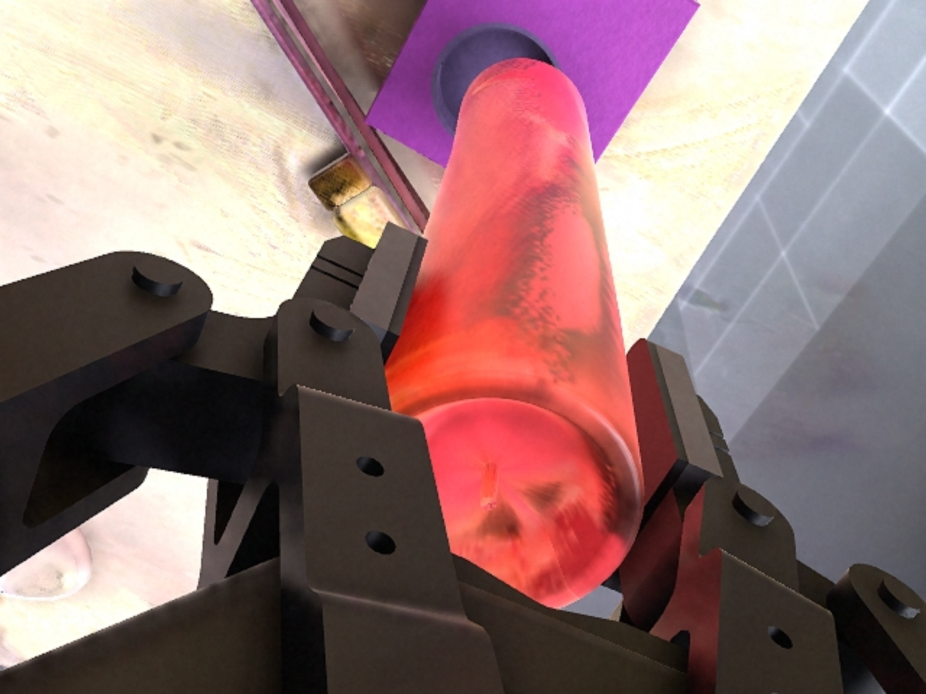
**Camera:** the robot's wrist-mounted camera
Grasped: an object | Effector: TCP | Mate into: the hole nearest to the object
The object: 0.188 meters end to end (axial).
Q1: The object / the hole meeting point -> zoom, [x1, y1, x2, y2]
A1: [300, 0, 680, 380]
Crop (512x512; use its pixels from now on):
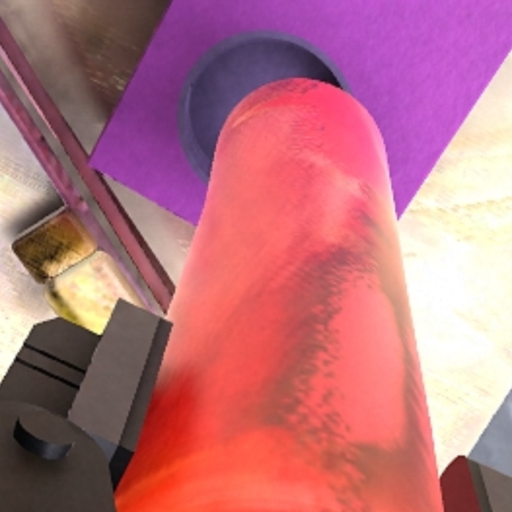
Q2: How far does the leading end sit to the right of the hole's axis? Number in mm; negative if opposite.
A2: +8.6
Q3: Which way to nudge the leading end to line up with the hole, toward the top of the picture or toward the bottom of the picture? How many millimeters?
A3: Up, 2.7 mm
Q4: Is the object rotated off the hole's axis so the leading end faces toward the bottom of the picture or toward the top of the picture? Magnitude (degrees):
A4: Down, 1.2°
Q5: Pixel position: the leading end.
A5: (300, 163)
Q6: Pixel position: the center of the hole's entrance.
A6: (266, 122)
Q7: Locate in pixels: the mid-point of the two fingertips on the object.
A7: (278, 476)
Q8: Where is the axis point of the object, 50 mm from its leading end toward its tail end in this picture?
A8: (291, 233)
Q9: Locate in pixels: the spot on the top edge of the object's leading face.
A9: (303, 75)
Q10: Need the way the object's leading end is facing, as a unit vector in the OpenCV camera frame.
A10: [0.09, -0.46, 0.88]
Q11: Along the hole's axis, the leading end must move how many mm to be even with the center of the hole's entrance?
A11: Hard to tell from nearly end-on: about 17 to 50 mm. A side view would settle it.
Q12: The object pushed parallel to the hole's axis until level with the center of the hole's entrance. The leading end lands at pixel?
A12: (303, 134)
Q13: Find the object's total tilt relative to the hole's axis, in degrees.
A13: 1.3°
